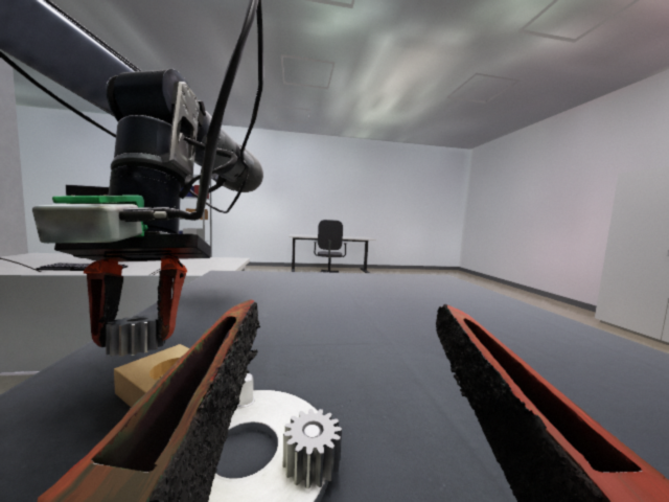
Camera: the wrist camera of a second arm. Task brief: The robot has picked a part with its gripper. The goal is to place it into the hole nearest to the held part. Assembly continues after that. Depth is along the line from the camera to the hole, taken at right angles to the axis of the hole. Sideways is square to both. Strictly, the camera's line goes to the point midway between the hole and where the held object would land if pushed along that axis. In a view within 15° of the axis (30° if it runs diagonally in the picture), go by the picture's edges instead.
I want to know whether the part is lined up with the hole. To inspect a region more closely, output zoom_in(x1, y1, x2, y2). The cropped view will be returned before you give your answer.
zoom_in(0, 232, 270, 502)
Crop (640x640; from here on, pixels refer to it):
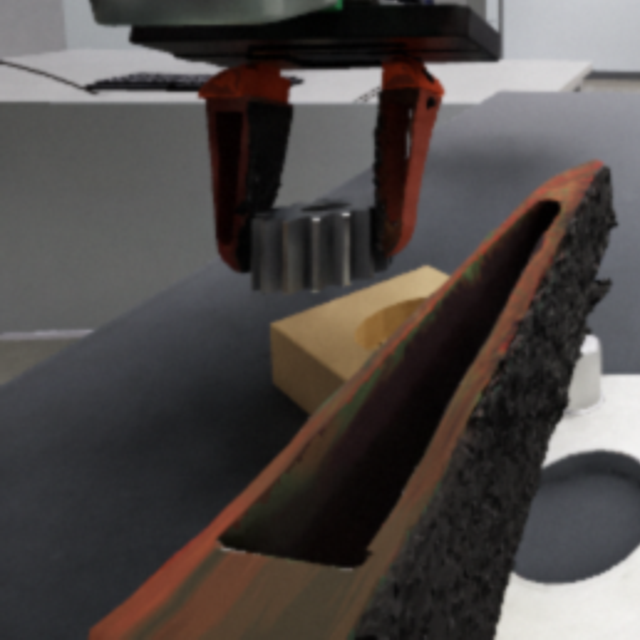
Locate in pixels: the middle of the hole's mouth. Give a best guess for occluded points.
[414, 321]
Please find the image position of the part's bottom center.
[325, 274]
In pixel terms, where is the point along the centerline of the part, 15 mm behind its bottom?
[326, 234]
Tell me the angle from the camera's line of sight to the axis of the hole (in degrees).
62
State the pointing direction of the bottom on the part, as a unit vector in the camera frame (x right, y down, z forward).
[0.02, 1.00, -0.03]
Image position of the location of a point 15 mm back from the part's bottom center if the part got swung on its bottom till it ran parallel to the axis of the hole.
[324, 236]
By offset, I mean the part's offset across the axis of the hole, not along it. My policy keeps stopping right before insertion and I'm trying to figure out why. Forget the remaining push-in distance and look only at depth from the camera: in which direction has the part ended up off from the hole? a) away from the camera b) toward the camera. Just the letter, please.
b
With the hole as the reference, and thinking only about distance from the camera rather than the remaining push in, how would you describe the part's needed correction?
Further from the camera
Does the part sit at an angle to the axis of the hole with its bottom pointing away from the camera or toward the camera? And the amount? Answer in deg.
9 degrees toward
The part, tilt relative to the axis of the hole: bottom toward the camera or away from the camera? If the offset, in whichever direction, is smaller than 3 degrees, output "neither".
Toward
